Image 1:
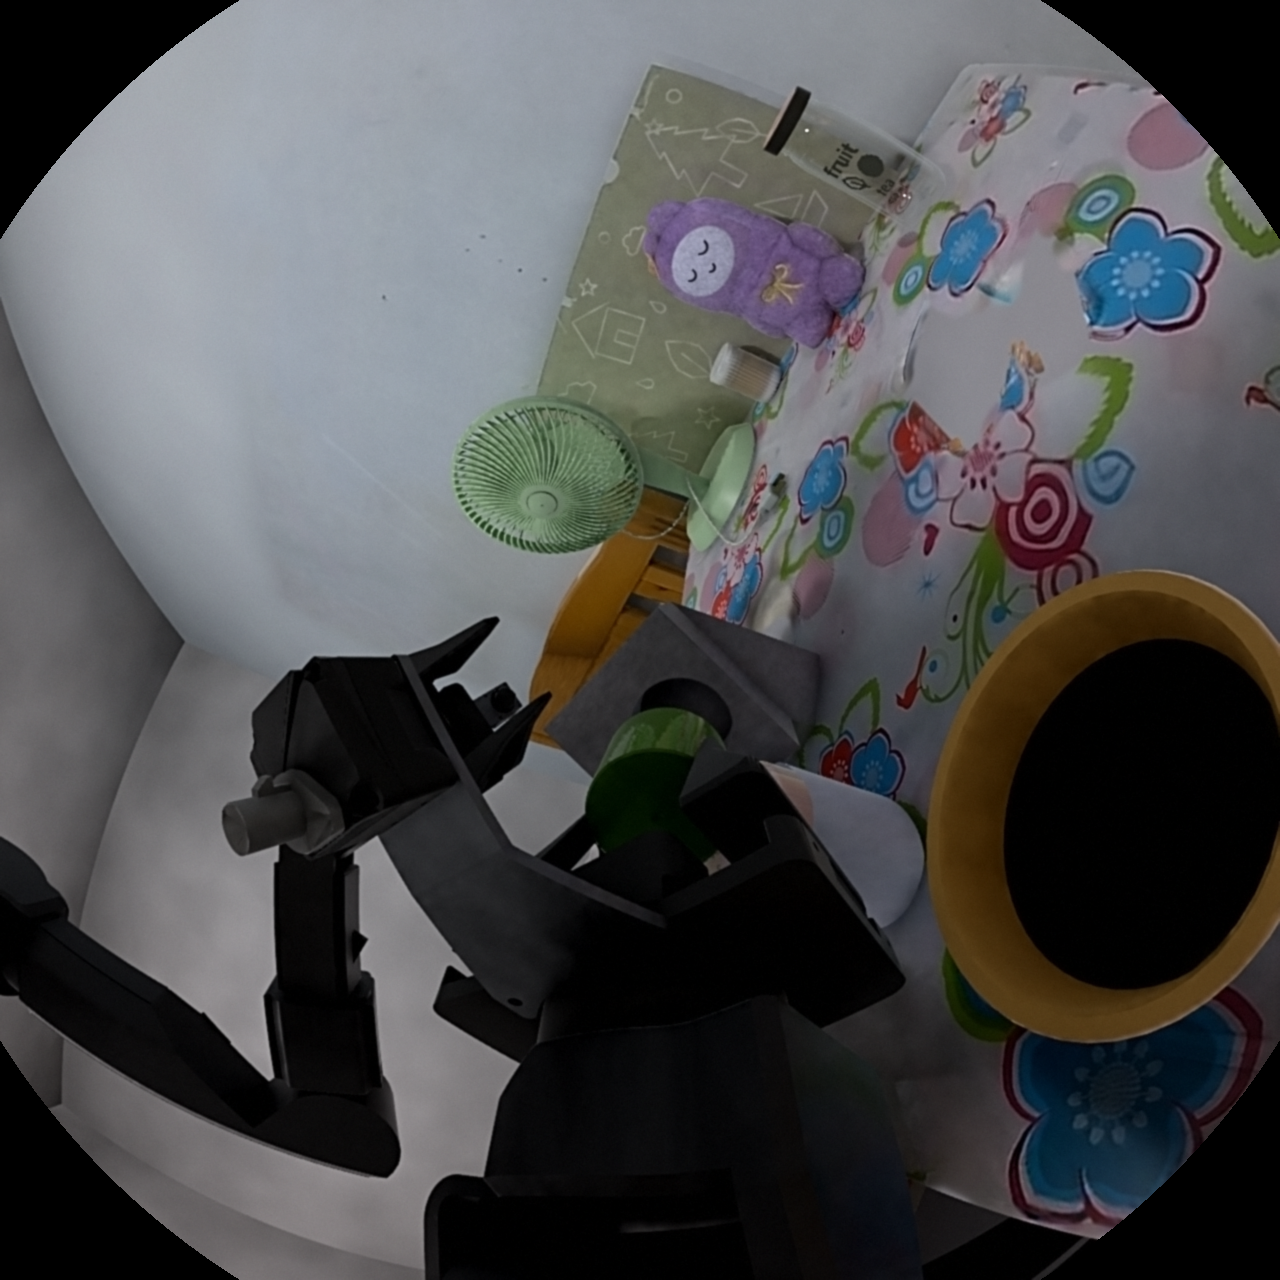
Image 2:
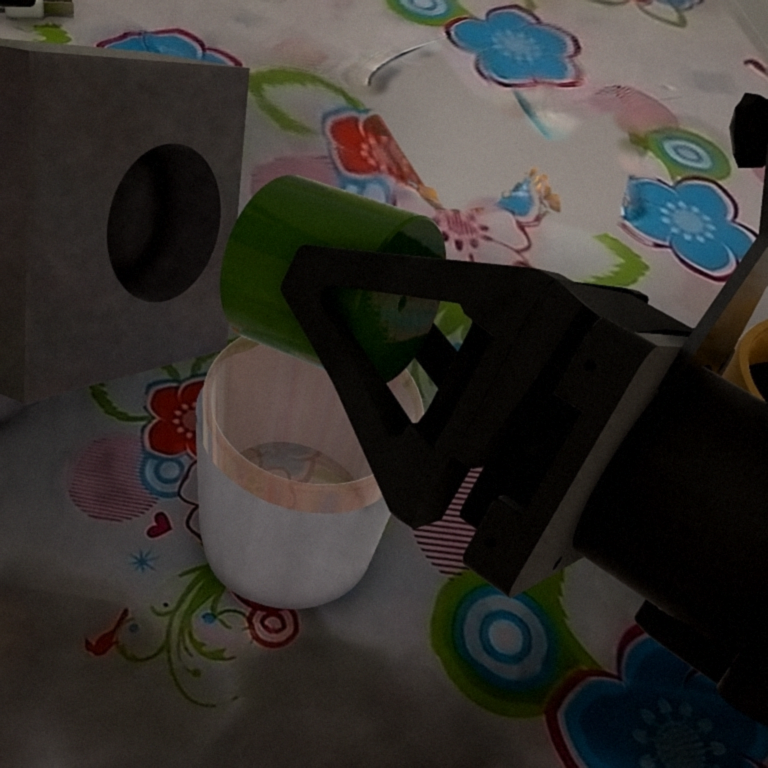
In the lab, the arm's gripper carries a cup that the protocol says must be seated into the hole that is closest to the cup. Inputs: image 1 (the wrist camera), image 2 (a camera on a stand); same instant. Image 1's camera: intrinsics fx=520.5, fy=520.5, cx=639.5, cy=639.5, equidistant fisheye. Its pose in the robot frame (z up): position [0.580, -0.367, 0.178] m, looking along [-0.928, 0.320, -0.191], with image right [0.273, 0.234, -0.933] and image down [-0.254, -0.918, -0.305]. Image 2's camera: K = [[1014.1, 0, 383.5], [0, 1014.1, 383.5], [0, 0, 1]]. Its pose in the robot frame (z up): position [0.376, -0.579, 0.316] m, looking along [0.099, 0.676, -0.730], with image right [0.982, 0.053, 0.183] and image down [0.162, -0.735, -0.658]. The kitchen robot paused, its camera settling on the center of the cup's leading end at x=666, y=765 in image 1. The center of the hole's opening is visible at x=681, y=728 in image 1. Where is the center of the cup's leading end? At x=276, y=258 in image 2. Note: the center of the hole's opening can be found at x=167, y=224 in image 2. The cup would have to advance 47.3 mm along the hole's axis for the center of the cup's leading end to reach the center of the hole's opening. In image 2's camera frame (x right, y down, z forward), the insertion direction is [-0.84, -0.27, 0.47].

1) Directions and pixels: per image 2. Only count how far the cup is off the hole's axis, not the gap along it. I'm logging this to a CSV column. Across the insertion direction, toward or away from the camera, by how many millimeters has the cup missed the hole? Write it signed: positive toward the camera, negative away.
1.8

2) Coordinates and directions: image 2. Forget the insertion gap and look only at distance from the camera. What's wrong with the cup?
Too close to the camera.

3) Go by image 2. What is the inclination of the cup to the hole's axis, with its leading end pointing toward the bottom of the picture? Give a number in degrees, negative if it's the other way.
-3.8
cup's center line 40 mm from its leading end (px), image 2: x=385, y=298
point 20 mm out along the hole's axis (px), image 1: x=676, y=740
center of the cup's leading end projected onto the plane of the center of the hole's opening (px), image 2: x=162, y=227

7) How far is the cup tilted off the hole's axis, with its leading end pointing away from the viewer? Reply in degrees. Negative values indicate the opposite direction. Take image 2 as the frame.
-2.2

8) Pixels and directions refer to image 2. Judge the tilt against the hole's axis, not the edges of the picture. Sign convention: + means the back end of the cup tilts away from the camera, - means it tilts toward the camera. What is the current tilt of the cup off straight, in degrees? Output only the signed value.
+2.2
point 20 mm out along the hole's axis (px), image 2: x=213, y=236
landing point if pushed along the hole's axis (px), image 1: x=679, y=732
